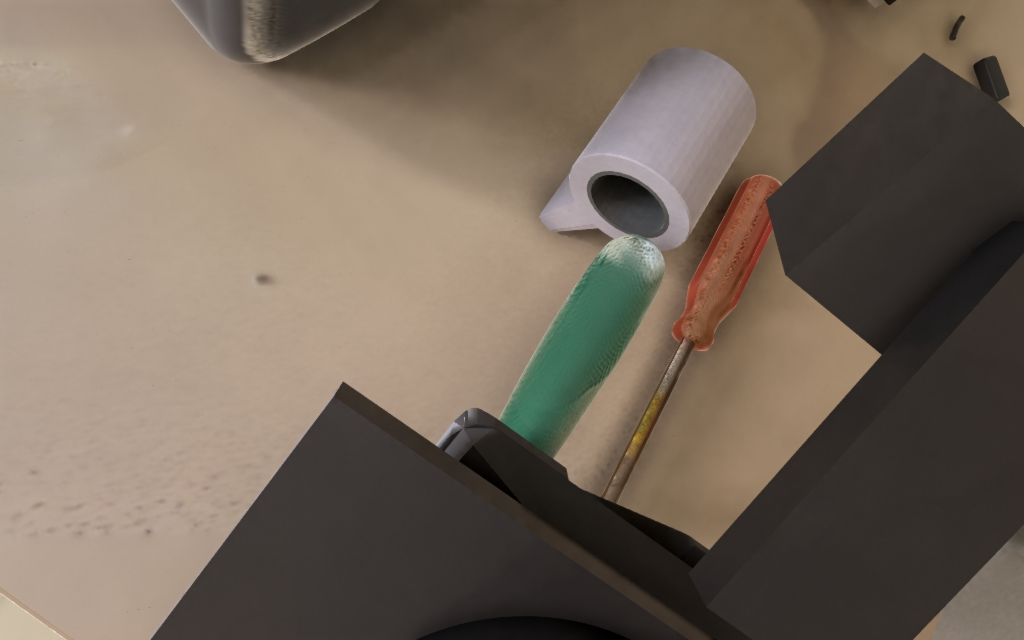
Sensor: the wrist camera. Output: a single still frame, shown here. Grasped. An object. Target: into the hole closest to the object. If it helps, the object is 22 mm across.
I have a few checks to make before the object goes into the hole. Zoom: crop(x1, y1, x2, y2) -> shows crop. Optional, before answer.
crop(430, 160, 770, 500)
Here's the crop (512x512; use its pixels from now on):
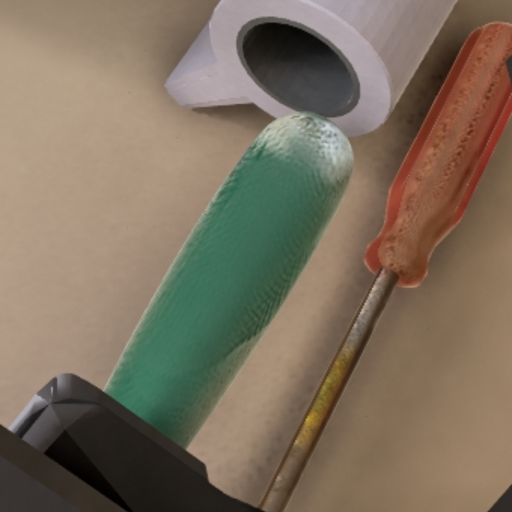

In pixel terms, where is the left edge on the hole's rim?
(243, 36)

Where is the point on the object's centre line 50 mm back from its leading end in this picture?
(198, 332)

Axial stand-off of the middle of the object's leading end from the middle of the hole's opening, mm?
7.7 mm

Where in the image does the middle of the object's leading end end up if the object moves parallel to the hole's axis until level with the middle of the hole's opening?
(342, 97)

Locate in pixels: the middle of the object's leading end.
(325, 125)

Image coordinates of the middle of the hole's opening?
(296, 69)

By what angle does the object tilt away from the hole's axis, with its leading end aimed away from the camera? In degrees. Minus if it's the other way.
-4

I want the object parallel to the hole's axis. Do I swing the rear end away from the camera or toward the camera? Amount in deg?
toward, 4°

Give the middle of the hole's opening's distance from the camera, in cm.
21.8 cm

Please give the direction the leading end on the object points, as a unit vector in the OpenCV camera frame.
[0.53, -0.80, 0.30]
